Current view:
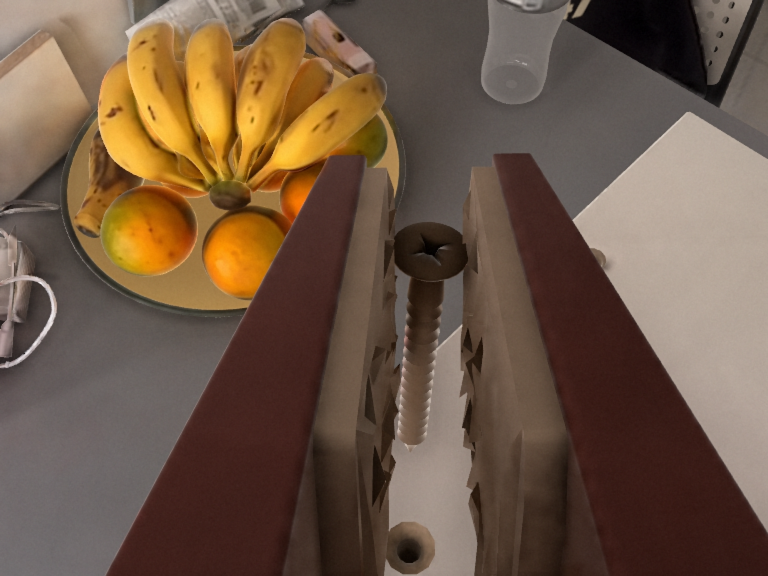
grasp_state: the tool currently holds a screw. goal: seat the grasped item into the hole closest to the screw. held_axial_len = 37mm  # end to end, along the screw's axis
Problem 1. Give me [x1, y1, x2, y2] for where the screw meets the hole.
[210, 176, 610, 576]
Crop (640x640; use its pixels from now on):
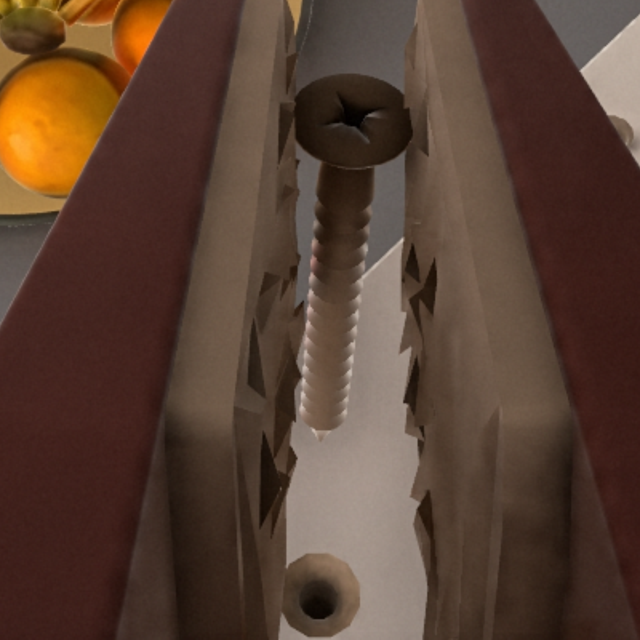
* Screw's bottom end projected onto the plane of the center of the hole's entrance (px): (313, 516)
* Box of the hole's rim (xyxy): [284, 559, 353, 631]
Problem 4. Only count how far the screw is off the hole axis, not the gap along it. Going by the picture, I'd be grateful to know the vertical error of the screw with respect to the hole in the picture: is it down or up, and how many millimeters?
Up, 7.2 mm
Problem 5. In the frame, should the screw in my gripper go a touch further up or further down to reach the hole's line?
down
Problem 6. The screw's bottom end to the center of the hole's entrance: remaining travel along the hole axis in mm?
Unclear when looking along the axis: probably 16 to 28 mm. A look from the side would settle it.
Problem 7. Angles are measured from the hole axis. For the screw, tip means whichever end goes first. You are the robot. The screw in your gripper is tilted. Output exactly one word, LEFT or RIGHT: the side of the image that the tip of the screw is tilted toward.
LEFT
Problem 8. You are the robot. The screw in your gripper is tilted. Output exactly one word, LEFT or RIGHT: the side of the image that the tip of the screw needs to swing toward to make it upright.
RIGHT
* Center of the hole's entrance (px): (319, 594)
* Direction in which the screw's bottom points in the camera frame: [-0.02, 0.67, 0.74]
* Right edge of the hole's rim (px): (354, 594)
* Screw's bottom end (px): (320, 442)
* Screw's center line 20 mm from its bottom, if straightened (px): (328, 347)
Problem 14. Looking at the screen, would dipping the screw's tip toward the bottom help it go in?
No
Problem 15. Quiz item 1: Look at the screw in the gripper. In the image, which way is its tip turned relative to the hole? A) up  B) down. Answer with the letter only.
B
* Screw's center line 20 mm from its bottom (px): (335, 291)
